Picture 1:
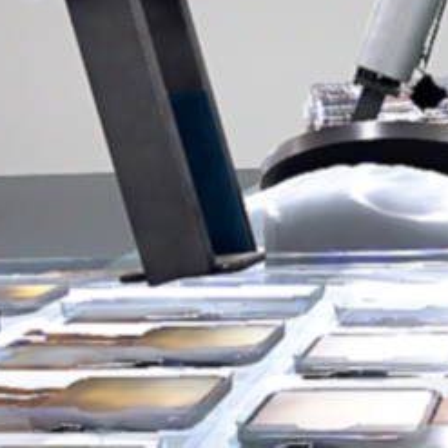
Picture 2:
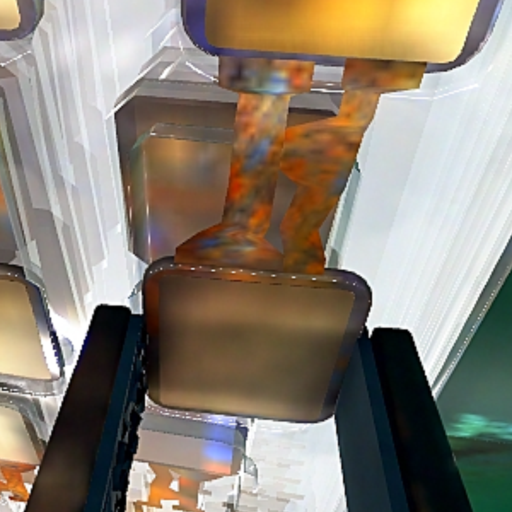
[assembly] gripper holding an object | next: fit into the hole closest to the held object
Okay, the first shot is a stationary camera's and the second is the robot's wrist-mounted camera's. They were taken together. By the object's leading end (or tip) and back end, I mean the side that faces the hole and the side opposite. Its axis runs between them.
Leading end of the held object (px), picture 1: (194, 271)
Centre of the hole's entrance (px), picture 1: (193, 290)

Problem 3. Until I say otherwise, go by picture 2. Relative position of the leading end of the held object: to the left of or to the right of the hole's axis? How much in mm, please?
Right, 3.6 mm
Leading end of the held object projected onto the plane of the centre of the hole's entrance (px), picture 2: (249, 318)

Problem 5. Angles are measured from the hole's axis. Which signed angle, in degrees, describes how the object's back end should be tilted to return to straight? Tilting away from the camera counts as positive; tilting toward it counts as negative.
+5°

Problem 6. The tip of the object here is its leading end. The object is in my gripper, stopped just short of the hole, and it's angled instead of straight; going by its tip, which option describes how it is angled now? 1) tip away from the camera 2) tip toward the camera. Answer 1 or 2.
1
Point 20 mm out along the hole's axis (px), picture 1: (189, 223)
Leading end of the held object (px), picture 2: (246, 342)
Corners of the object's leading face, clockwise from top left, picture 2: (142, 250), (378, 270), (331, 416), (146, 397)
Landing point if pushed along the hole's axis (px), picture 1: (195, 288)

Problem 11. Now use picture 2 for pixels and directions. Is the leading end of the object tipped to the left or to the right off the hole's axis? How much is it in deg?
Left, 3°

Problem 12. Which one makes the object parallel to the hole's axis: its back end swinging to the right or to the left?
Left

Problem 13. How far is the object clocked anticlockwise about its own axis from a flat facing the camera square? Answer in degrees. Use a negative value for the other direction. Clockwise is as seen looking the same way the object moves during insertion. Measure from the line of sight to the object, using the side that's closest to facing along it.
-4
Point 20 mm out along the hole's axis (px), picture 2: (213, 421)
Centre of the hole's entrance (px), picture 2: (228, 316)
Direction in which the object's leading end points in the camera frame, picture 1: [0.12, 0.99, -0.03]

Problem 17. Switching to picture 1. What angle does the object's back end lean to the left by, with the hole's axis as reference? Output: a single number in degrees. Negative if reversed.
4

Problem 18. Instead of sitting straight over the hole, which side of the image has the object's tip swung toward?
Right

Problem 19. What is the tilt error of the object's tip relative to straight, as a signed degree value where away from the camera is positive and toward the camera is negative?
-5°

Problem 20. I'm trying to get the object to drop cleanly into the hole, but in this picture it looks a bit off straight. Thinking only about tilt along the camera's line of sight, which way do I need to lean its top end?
Toward the camera
